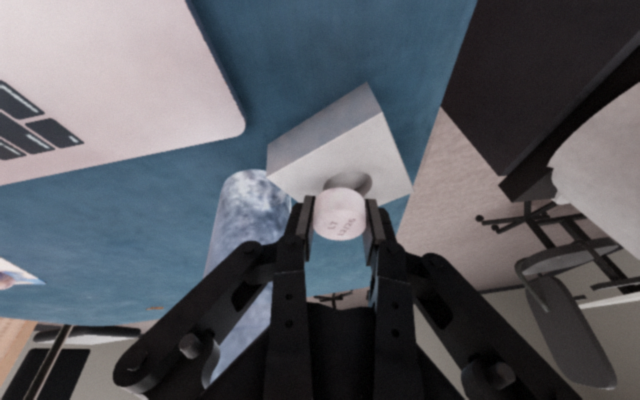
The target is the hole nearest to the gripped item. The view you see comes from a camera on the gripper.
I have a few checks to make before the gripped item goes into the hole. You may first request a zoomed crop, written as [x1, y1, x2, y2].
[290, 100, 430, 240]
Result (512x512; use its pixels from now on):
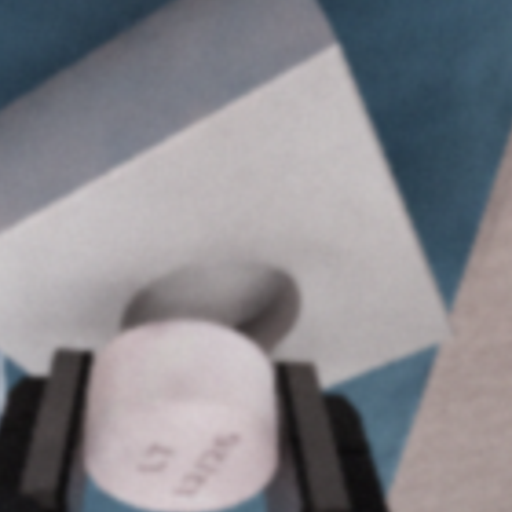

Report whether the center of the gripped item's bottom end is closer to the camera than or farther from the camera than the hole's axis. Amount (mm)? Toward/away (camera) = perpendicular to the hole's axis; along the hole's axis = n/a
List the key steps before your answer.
Leading end at (181, 383), hole at (210, 321)
Gap along the axis ≈ 15.7 mm
Pushed straight in, it lands at (167, 315)
Its miss has a component of 15.8 px closer to the camera
Scale that way ≈ 3.28 px/mm
Offset = 15.8 / 3.28 = 4.8 mm
Answer: 4.8 mm closer

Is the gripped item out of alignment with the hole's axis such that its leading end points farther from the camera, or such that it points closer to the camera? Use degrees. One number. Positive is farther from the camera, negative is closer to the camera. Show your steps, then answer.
Leading end at (181, 383)
10 mm back along its center line: (180, 428)
If it were straight, that would be at (190, 431)
The difference has a component of 3.6 px closer to the camera
At about 3.06 px/mm, that's 3.6 / 3.06 = 1.2 mm
Its rear end leans asin(1.2 / 10) = 7° that way, so its leading end points farther from the camera
Answer: +7

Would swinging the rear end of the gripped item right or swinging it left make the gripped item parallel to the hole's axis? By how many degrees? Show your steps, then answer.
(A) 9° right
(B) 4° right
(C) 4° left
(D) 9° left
Leading end at (181, 383)
10 mm back along its center line: (180, 428)
If it were straight, that would be at (190, 431)
The difference has a component of 9.4 px left
At about 5.95 px/mm, that's 9.4 / 5.95 = 1.6 mm
Its rear end leans asin(1.6 / 10) = 9° that way, so its leading end points right
Answer: A

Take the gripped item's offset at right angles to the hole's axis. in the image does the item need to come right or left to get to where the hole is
right

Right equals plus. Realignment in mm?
7.7 mm

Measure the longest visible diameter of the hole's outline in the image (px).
185

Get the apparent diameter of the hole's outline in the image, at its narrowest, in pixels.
114

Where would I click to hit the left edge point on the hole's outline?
(121, 342)

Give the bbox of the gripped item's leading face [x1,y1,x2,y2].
[90, 319, 273, 437]

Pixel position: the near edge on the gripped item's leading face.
(166, 319)
